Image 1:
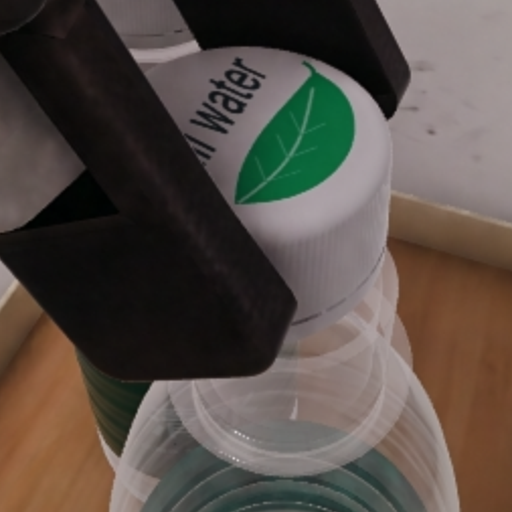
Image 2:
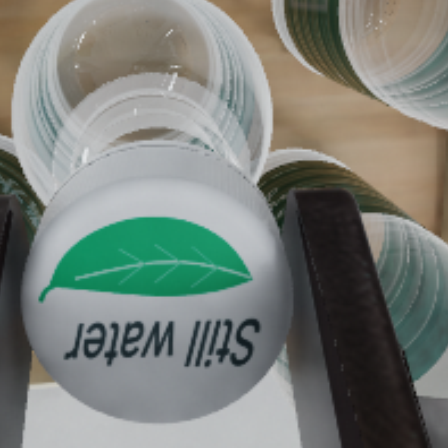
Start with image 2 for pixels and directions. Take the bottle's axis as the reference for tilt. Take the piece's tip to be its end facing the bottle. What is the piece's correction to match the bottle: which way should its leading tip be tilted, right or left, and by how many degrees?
Left, 4 degrees

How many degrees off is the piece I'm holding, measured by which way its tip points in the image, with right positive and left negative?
4°

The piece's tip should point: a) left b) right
a

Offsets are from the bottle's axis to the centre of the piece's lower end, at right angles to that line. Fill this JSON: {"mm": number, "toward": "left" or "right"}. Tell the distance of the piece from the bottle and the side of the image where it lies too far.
{"mm": 1.0, "toward": "left"}

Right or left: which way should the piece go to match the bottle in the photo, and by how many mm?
Right, 1.0 mm

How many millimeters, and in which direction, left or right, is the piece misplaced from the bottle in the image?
1.0 mm, left

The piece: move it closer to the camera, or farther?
Closer

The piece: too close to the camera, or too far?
Too far

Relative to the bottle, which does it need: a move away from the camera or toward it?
toward
